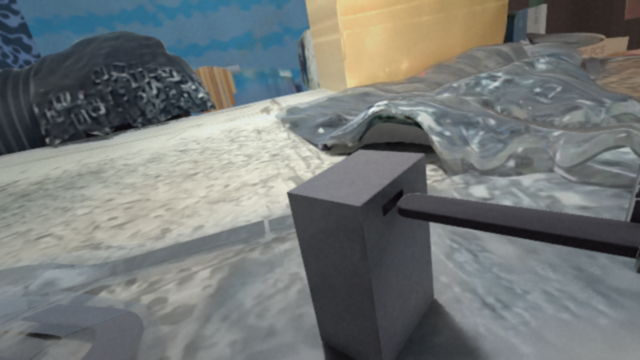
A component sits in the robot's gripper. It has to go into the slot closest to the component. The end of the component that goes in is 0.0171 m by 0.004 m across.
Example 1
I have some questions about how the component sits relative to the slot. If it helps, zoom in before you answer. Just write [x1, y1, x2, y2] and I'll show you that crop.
[380, 80, 610, 310]
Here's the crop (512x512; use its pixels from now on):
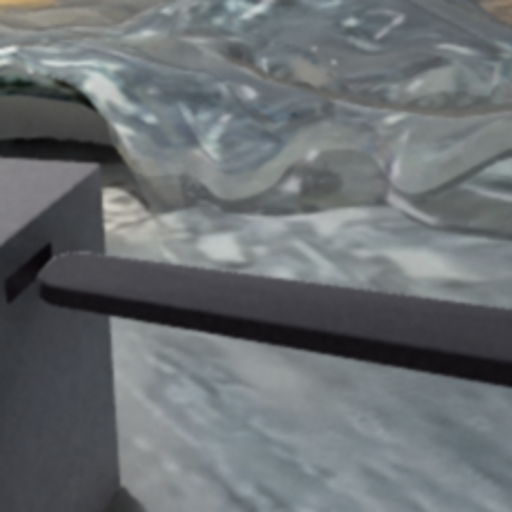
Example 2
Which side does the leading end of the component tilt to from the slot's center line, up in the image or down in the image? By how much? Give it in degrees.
down, 1°
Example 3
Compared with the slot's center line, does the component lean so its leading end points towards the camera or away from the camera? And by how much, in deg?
towards, 5°
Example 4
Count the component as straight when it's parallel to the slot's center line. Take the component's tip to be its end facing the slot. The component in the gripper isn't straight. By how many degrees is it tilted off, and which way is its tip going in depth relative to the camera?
5°, tip toward the camera
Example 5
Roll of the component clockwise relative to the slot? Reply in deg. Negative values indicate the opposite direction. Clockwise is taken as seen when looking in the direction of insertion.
4
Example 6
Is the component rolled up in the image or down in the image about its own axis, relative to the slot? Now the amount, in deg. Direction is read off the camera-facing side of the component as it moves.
up, 4°
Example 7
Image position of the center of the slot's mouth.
[29, 272]
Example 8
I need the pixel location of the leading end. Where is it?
[45, 273]
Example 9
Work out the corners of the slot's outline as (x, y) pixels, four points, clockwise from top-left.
[4, 281], [50, 240], [53, 263], [7, 305]
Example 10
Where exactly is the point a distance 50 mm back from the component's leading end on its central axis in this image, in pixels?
[371, 324]
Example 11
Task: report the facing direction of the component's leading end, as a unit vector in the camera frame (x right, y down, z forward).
[-0.81, -0.11, 0.57]
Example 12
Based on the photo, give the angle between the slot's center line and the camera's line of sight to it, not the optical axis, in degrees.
63°
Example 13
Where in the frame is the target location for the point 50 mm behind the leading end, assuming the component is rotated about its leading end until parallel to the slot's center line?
[368, 328]
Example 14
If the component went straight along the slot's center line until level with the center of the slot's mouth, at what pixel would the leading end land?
[29, 271]
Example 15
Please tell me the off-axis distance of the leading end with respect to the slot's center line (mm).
0.3 mm
